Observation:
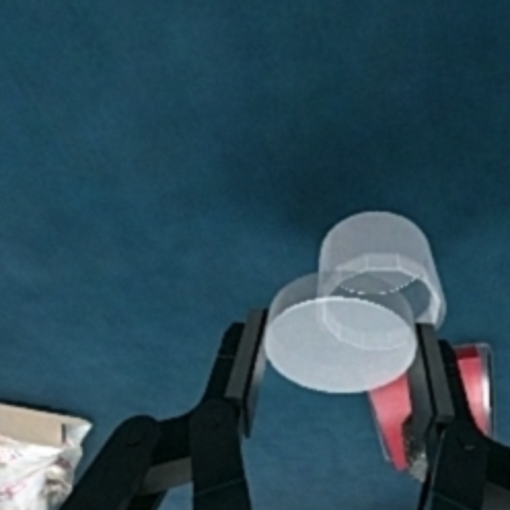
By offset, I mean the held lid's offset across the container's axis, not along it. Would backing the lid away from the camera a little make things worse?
No
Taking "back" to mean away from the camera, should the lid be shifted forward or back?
back
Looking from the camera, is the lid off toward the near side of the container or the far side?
Near side
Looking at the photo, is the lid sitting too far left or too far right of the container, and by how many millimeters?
Too far left, 15.6 mm
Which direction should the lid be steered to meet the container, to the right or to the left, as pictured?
It should be steered to the right.
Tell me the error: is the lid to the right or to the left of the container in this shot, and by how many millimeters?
To the left, 15.6 millimeters
